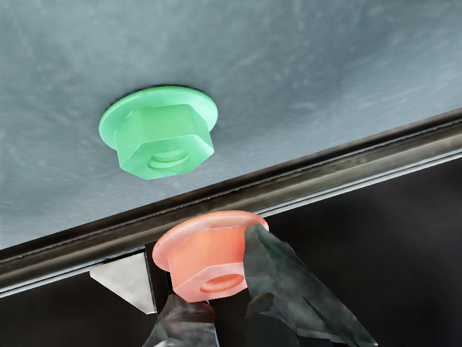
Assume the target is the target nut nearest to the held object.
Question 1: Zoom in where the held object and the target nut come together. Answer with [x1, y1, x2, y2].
[80, 100, 310, 330]
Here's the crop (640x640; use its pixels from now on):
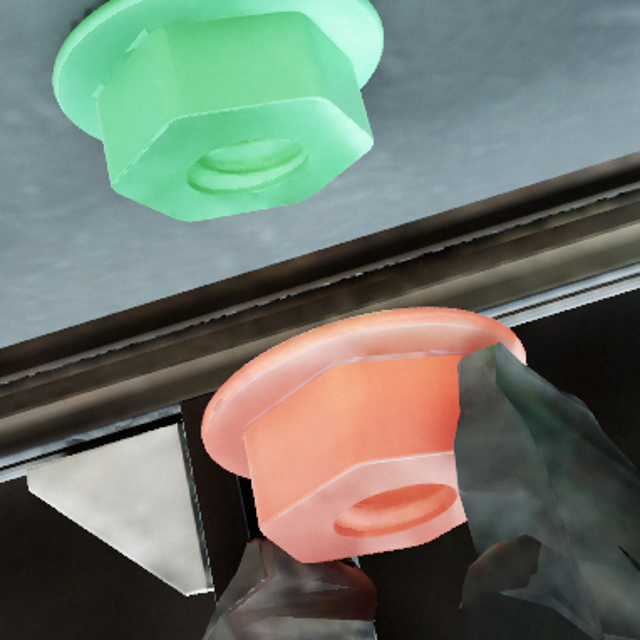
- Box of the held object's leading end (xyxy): [199, 302, 522, 468]
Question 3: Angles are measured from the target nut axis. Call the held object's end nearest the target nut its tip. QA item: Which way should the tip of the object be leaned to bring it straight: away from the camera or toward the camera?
The tip should be leaned 15° toward the camera.
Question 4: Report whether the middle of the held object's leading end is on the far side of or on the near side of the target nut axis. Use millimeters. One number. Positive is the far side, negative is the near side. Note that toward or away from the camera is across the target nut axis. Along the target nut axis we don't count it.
11.7
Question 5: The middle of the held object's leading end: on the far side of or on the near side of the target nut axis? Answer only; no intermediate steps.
Far side
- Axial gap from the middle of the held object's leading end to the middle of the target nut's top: 23.1 mm
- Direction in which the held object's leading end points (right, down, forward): [-0.26, -0.77, 0.58]
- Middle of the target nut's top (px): (248, 169)
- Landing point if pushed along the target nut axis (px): (316, 198)
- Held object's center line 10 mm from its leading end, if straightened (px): (391, 490)
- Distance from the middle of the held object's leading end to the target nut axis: 13.3 mm
